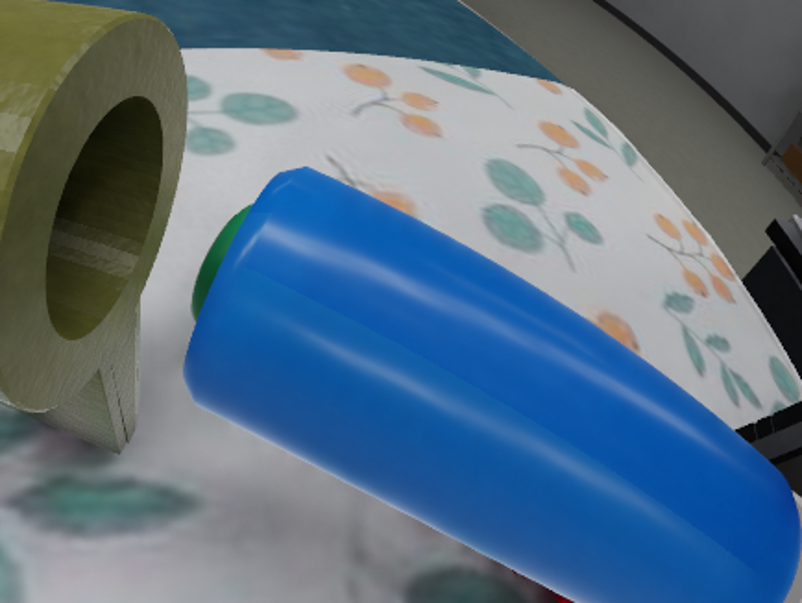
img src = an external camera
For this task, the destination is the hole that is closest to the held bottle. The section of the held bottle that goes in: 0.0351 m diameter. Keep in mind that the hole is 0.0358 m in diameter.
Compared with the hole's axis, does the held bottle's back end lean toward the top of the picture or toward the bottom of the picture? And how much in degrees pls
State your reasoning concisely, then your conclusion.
Leading end at [237, 278]
50 mm back along its center line: [550, 446]
If it were straight, that would be at [564, 411]
The difference has a component of 37.5 px toward the bottom of the picture
At about 7.17 px/mm, that's 37.5 / 7.17 = 5.2 mm
Its back end leans asin(5.2 / 50) = 6° that way, so its leading end points toward the top of the picture
Answer: 6 degrees down

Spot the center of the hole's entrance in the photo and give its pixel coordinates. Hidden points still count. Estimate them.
[112, 220]

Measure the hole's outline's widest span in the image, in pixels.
255

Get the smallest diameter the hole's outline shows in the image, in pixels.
94

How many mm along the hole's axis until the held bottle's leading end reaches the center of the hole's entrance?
19.0 mm

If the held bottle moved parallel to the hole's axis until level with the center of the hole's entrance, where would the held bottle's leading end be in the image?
[109, 236]
